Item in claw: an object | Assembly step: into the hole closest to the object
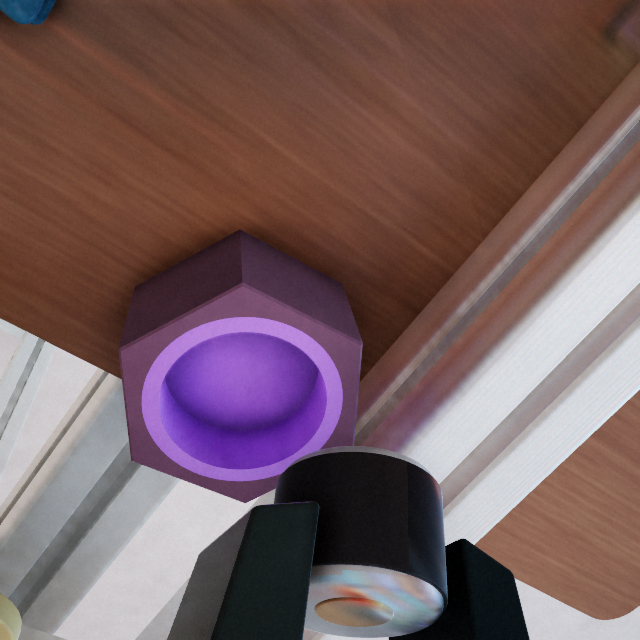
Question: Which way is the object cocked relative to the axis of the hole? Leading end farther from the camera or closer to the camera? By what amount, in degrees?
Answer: 19° closer
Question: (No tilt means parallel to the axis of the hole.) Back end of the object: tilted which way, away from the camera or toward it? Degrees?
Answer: Away from the camera, 19°
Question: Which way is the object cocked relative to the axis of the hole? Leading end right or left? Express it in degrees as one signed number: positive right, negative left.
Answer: 12
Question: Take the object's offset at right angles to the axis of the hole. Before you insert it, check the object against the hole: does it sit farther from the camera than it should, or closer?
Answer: Farther
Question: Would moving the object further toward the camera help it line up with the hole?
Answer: Yes
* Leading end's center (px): (358, 483)
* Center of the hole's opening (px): (244, 404)
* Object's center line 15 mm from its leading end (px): (356, 557)
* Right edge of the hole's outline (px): (326, 392)
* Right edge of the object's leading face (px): (437, 486)
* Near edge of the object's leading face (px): (351, 442)
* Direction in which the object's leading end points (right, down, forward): [0.07, -0.74, 0.66]
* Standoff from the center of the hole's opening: 27.2 mm
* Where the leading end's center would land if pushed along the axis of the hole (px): (338, 403)
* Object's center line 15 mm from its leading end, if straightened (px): (373, 541)
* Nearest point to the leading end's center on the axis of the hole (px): (247, 487)
